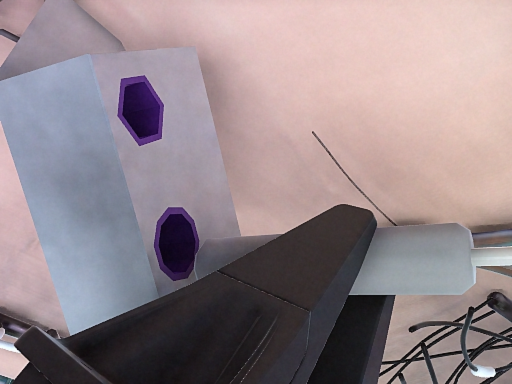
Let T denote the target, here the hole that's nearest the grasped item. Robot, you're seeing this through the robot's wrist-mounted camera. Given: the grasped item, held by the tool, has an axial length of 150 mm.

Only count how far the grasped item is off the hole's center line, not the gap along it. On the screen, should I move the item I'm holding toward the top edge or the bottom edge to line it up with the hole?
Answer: top
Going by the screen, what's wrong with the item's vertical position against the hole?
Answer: It's low
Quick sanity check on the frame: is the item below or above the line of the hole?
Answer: Below
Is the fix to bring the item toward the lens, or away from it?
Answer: Toward the lens, 5.4 mm.
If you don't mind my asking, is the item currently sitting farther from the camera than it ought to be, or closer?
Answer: farther
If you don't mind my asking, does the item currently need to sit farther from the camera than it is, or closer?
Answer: closer
